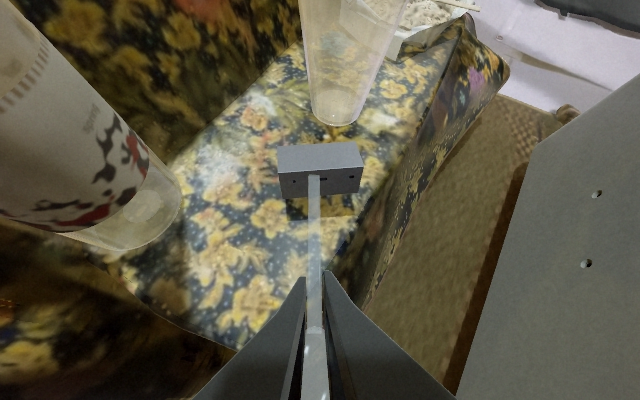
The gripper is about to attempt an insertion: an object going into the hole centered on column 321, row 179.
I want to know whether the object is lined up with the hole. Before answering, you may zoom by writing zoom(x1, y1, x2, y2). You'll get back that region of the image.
zoom(270, 140, 370, 240)
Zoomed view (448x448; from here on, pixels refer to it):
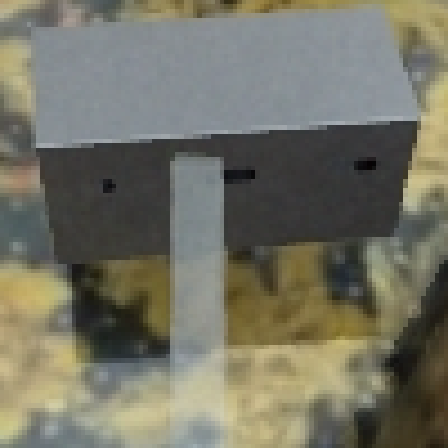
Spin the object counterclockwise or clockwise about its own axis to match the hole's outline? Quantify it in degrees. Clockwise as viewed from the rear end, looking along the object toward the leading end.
Unclear from this view: somewhere between 14.0 degrees clockwise and 18.0 degrees counterclockwise. I'd look again from closer, or from another side.
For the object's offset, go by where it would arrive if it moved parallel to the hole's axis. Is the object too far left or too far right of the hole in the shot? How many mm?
Left, 4 mm
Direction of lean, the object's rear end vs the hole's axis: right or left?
Left
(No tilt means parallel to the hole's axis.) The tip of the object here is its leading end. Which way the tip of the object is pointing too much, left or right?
It points too much to the right.
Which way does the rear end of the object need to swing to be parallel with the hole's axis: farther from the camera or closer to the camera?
Closer
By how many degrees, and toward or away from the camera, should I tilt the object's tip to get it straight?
9.3 degrees, away from the camera.
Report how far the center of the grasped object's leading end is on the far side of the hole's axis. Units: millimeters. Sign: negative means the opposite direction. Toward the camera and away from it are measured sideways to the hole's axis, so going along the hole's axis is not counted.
-8
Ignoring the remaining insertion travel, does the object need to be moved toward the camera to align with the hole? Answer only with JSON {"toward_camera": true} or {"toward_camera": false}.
{"toward_camera": false}
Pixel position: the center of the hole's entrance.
[230, 176]
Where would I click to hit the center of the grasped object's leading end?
[197, 157]
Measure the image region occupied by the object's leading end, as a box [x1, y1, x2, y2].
[172, 152, 223, 163]
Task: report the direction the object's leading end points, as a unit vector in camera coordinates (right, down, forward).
[-0.02, -0.88, 0.48]
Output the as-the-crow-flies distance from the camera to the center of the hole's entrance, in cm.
15.3 cm
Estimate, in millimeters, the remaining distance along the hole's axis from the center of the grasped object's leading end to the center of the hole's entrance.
3 mm
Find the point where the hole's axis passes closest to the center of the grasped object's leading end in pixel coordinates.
[233, 190]
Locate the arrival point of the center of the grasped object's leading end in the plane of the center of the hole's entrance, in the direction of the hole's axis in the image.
[195, 143]
